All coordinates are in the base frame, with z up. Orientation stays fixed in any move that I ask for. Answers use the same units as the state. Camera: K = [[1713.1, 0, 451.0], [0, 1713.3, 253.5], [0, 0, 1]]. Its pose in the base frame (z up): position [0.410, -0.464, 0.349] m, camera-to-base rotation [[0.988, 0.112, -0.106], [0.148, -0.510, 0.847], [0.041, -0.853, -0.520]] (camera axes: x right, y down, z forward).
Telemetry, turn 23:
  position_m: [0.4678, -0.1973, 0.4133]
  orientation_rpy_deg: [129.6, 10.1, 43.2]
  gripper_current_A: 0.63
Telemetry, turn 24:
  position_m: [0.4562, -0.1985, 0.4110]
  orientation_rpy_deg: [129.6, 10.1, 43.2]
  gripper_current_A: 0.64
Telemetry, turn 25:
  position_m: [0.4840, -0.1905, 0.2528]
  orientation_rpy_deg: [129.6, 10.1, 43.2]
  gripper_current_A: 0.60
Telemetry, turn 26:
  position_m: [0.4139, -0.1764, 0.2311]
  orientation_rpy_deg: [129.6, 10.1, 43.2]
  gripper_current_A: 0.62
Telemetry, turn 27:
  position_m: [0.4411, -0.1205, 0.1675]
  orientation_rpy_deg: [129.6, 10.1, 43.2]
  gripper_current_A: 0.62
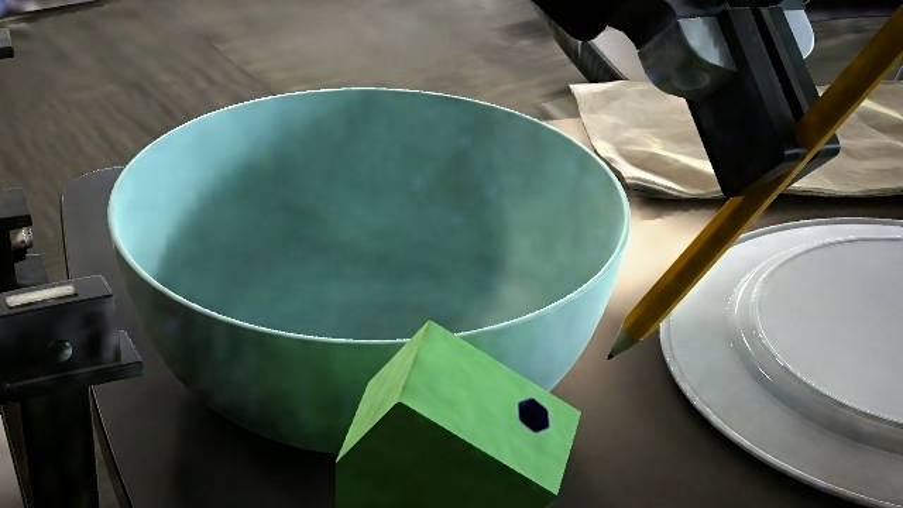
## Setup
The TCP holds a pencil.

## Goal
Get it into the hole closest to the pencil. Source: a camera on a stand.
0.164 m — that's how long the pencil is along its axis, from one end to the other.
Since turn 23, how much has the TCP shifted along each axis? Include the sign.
[-0.0267, 0.0768, -0.2458]

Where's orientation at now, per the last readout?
[129.6, 10.1, 43.2]

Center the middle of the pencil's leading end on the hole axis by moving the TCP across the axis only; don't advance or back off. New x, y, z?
[0.4363, -0.1269, 0.1683]
